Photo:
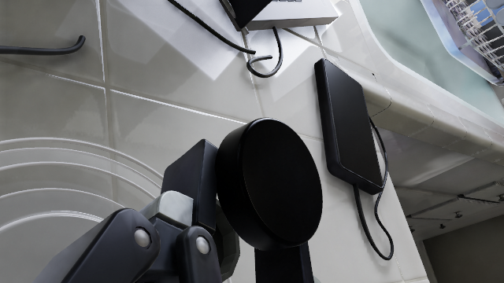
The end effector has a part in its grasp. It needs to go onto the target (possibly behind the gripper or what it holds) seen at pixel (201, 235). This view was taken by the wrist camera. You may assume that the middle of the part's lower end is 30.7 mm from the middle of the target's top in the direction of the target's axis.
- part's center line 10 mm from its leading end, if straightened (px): (279, 176)

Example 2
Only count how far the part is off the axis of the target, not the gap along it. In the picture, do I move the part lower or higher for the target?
Move it lower in the picture.

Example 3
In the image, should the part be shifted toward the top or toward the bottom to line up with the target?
Toward the bottom

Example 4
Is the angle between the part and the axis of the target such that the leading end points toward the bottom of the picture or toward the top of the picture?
up

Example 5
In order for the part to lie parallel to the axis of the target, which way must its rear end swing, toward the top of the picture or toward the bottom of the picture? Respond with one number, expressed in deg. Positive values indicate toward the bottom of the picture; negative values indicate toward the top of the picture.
-8

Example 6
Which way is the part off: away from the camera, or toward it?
away
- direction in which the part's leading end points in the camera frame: [-0.73, 0.31, 0.61]
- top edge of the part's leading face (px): (237, 128)
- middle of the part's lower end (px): (260, 186)
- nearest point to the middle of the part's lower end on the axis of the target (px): (254, 208)

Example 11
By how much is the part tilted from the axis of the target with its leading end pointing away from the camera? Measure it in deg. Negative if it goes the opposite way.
-1
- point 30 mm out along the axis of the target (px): (252, 209)
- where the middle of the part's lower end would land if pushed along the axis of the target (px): (209, 215)
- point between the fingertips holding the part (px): (236, 186)
